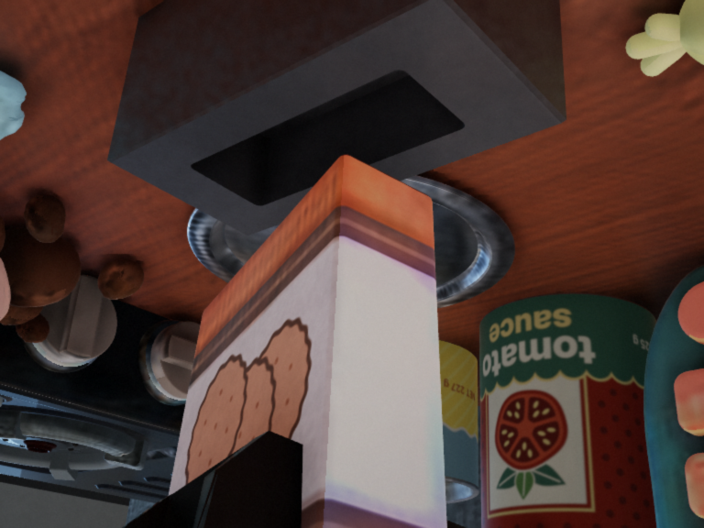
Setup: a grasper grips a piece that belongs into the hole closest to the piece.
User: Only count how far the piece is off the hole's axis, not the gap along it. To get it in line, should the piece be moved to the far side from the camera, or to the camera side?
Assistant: To the camera side, 2.0 mm.
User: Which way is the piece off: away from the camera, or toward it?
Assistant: away
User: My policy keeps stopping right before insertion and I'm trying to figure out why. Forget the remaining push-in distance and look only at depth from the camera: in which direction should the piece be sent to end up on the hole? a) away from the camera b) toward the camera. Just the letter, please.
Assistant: b
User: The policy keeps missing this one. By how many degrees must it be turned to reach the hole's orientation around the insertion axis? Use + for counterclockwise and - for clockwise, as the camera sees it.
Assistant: -18°
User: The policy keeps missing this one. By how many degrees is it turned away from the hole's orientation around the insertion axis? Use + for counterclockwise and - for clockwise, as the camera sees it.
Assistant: 18°
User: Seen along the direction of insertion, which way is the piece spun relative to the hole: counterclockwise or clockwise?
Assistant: It's spun counterclockwise.
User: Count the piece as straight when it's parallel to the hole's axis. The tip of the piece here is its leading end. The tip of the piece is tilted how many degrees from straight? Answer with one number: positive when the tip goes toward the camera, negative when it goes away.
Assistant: -15°
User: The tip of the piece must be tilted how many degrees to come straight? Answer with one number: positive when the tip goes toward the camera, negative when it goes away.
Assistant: +15°
